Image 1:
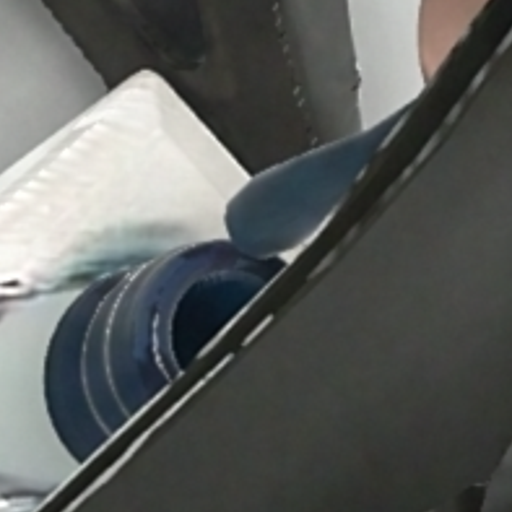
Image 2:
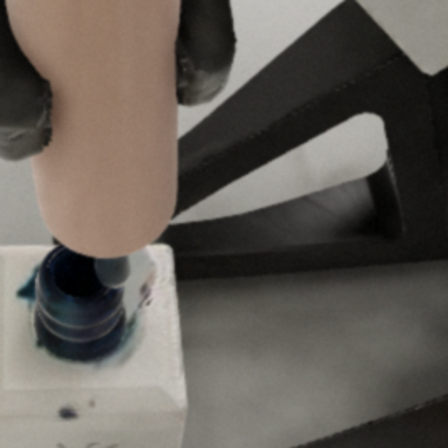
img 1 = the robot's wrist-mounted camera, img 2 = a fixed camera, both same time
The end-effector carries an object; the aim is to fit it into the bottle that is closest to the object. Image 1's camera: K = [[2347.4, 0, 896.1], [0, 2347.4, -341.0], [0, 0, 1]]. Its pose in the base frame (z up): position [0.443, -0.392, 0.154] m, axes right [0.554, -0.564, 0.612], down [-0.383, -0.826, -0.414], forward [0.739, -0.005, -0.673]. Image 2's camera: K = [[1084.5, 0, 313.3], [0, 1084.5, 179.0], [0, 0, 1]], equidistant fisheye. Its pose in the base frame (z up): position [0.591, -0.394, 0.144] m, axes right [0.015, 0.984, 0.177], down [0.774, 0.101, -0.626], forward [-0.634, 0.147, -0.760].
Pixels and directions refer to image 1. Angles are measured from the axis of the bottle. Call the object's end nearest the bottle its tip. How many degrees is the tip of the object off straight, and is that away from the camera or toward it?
13°, toward the camera
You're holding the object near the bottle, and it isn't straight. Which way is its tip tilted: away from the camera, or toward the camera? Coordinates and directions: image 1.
toward
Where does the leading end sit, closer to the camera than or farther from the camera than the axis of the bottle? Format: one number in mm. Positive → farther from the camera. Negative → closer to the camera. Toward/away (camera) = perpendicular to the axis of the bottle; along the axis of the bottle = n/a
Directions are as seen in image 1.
1.6
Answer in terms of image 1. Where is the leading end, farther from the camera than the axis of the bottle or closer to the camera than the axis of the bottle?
farther
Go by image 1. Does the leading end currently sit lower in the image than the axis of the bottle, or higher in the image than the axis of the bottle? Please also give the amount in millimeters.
higher, 5.1 mm
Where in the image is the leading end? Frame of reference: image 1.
[244, 228]
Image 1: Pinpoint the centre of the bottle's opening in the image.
[237, 331]
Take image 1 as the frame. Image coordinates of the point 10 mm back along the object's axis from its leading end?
[352, 169]
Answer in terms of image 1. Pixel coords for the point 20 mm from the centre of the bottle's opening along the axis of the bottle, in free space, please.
[397, 248]
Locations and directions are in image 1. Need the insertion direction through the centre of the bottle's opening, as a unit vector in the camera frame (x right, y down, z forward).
[-0.61, 0.41, 0.67]
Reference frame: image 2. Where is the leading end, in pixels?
[114, 275]
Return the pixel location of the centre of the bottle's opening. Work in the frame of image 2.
[80, 271]
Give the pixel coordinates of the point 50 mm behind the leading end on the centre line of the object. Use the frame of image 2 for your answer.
[98, 75]
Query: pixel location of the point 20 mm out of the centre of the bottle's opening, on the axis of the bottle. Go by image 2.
[81, 178]
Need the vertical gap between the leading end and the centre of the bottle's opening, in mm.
3.3 mm
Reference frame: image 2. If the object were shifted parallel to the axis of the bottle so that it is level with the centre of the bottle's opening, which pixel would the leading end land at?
[113, 289]
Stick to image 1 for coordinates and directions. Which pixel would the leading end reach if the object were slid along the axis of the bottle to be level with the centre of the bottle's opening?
[221, 242]
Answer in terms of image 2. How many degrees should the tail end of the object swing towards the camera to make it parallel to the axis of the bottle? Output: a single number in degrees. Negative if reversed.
-13
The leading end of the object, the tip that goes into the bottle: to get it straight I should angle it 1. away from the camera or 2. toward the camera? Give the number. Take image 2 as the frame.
2
